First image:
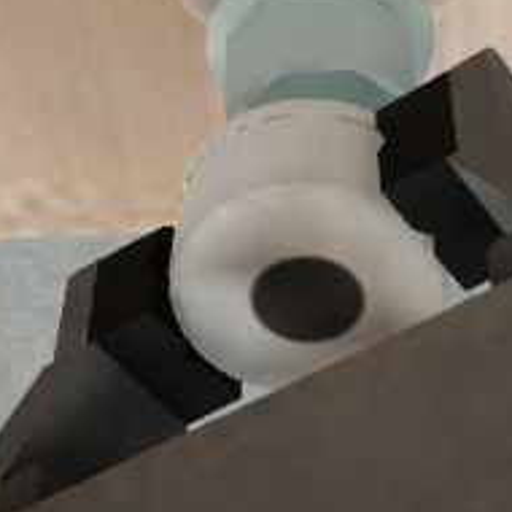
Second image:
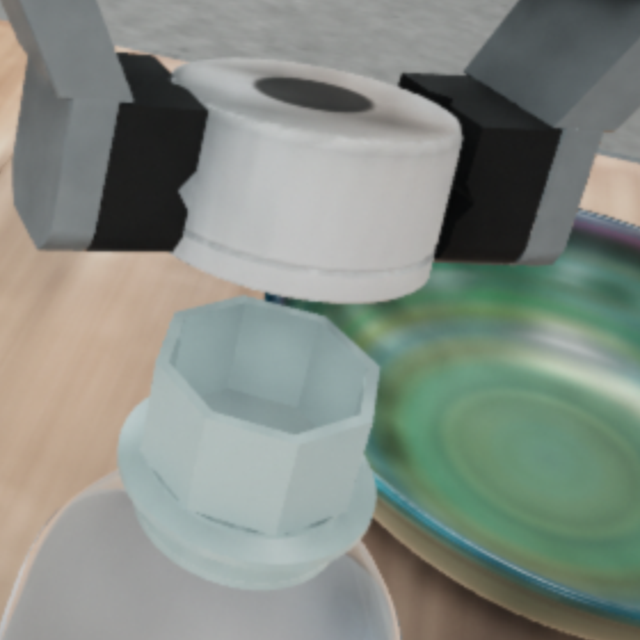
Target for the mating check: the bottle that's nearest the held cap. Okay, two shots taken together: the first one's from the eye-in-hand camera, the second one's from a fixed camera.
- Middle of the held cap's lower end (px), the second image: (282, 243)
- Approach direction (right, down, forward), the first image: [0.00, -0.77, 0.63]
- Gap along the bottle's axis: 14.7 mm
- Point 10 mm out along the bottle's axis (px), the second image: (285, 294)
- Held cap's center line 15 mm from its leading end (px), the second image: (308, 115)
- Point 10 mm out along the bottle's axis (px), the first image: (324, 191)

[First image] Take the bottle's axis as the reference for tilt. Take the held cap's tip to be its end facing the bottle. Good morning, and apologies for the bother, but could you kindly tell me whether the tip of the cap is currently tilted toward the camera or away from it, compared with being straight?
Away

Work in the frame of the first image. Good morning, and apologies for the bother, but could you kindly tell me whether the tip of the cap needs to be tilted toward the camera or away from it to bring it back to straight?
Toward
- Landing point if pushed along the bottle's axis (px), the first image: (309, 118)
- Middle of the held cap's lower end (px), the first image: (310, 205)
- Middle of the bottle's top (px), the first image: (323, 132)
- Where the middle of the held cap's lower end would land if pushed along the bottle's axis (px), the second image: (259, 346)
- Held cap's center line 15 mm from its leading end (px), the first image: (308, 286)

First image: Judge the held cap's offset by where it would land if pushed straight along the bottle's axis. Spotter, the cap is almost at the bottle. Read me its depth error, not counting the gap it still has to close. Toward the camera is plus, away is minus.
+2.7 mm

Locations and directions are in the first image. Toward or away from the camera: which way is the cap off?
Toward the camera

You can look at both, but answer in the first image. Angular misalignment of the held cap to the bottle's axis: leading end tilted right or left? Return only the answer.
Right

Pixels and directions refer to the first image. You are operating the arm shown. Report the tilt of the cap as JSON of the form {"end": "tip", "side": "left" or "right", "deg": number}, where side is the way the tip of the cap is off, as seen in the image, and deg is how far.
{"end": "tip", "side": "right", "deg": 2}
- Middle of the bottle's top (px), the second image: (269, 364)

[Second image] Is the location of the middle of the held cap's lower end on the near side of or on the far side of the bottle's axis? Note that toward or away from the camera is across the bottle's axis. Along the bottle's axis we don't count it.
Far side

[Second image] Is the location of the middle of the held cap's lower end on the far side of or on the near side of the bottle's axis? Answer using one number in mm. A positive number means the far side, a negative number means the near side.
2.9
